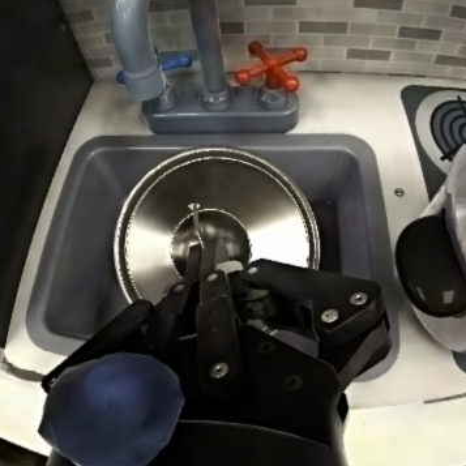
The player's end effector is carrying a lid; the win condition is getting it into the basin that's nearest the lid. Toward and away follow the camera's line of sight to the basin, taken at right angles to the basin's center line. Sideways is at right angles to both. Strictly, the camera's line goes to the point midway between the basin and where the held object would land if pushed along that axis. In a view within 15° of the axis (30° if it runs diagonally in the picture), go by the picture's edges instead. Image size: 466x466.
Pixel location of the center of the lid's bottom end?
(213, 250)
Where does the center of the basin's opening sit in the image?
(204, 239)
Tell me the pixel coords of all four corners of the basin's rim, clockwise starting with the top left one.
(89, 148), (357, 147), (378, 357), (38, 328)
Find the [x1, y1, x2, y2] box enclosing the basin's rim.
[38, 147, 378, 357]
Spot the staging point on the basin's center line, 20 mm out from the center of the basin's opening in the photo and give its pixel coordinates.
(198, 227)
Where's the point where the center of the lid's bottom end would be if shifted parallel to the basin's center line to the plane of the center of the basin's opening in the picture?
(220, 266)
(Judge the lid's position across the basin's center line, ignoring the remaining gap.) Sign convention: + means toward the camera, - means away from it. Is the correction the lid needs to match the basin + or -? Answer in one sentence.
The correction is -.
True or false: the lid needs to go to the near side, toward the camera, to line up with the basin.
False
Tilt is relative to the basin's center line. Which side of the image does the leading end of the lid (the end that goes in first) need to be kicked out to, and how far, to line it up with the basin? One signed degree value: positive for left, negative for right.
11°
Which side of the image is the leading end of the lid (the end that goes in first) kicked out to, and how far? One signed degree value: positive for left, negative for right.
-11°
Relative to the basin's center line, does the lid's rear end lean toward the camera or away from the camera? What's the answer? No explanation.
toward
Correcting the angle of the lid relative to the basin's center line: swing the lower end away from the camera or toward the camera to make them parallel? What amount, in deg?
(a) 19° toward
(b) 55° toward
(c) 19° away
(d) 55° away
a
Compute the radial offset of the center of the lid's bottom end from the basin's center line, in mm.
23.0 mm
